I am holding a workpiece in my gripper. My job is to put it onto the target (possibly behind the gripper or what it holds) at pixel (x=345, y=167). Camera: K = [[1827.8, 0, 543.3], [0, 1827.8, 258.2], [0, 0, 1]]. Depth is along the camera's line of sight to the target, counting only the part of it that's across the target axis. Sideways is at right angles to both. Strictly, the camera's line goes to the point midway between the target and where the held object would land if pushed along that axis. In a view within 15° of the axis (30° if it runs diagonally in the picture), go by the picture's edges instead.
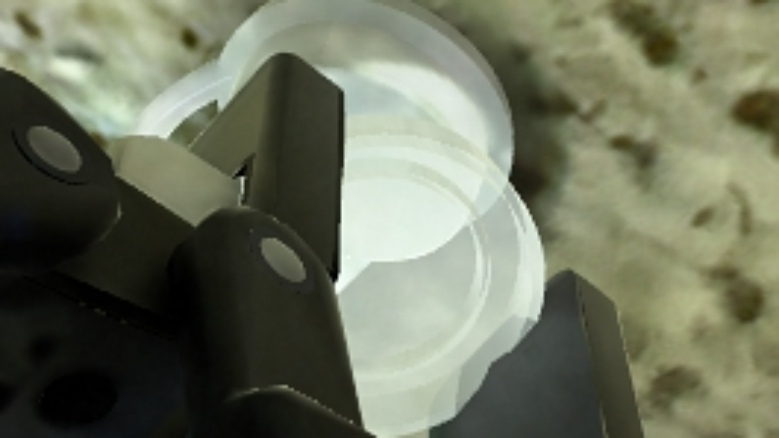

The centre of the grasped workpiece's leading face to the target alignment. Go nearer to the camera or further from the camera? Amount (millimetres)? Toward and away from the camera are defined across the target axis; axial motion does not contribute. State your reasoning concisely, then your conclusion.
Leading end at (371,261), target at (345,167)
Gap along the axis ≈ 9.8 mm
Pushed straight on, it lands at (395,198)
Its miss has a component of 9.8 px further from the camera
Scale that way ≈ 7.3 px/mm
Offset = 9.8 / 7.3 = 1.3 mm
Answer: Nearer, 1.3 mm
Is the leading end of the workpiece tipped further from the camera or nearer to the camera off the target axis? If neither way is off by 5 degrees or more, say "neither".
Further
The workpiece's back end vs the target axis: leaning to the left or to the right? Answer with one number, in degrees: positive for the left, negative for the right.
-13
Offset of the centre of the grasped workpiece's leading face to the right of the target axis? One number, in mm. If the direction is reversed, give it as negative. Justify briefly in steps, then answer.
Leading end at (371,261), target at (345,167)
Gap along the axis ≈ 9.8 mm
Pushed straight on, it lands at (395,198)
Its miss has a component of 58.1 px to the right
Scale that way ≈ 9.87 px/mm
Offset = 58.1 / 9.87 = 5.9 mm
Answer: 5.9
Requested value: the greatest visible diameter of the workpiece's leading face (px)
321 px
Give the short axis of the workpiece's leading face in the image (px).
283 px
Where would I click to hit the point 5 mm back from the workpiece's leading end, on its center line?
(376,282)
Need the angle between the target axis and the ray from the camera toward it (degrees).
42 degrees
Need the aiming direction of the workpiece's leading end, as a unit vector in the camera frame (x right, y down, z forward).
[-0.18, -0.41, 0.90]
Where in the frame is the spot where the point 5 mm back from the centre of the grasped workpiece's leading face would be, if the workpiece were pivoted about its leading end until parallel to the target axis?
(358,295)
